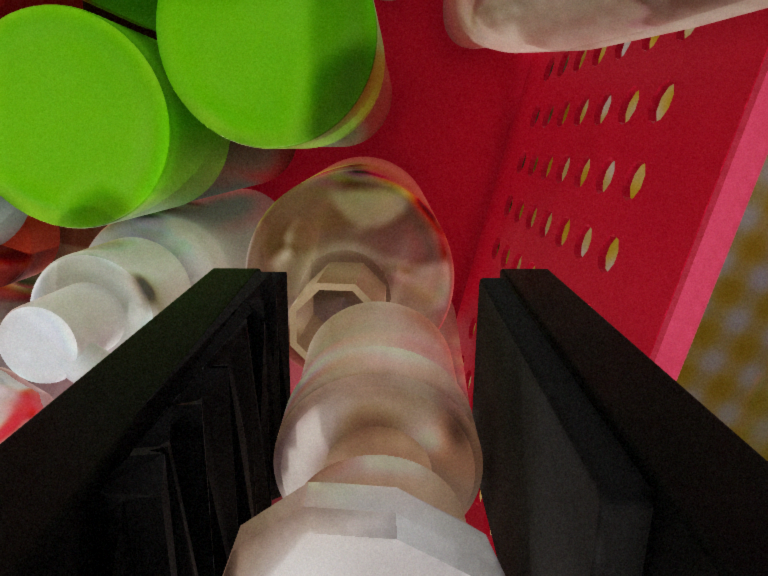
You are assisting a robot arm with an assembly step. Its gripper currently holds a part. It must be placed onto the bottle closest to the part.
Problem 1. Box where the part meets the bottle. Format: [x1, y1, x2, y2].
[170, 156, 590, 576]
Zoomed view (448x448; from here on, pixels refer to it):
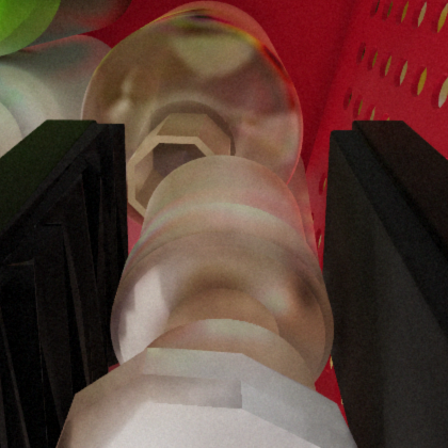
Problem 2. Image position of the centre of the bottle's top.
[176, 185]
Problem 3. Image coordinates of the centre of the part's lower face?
[222, 229]
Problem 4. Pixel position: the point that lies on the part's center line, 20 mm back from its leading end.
[217, 305]
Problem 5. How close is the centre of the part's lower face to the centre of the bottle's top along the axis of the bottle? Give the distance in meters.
0.0233 m
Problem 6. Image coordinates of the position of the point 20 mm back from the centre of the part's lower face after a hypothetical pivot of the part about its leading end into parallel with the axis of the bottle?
[214, 294]
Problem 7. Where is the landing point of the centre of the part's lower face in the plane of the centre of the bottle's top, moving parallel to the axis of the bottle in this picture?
[228, 181]
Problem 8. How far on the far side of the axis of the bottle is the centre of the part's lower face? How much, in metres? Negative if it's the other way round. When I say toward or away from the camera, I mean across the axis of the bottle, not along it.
-0.0032
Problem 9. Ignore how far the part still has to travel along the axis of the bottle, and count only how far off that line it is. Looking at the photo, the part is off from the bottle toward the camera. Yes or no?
Yes
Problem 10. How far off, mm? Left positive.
-9.3 mm
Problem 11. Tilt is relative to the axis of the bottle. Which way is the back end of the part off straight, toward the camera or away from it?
Away from the camera, by 4°.
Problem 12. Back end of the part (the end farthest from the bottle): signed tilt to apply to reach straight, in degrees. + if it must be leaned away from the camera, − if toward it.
-4°
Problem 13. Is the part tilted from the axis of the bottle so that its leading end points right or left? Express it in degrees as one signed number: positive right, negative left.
-2
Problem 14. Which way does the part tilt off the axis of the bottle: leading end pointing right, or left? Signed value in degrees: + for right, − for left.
-2
